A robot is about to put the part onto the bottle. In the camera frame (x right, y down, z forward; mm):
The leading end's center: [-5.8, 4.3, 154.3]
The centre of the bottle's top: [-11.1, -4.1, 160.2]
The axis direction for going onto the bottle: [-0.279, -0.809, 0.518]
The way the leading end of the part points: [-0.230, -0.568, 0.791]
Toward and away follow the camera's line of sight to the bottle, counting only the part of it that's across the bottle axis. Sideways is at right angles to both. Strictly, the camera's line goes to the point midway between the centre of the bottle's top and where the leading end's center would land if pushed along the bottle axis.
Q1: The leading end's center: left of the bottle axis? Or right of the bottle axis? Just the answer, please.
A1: right

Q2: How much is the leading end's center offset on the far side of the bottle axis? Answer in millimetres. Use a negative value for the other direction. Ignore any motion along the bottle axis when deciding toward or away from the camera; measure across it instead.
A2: 0

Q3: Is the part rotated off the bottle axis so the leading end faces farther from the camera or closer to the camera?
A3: farther
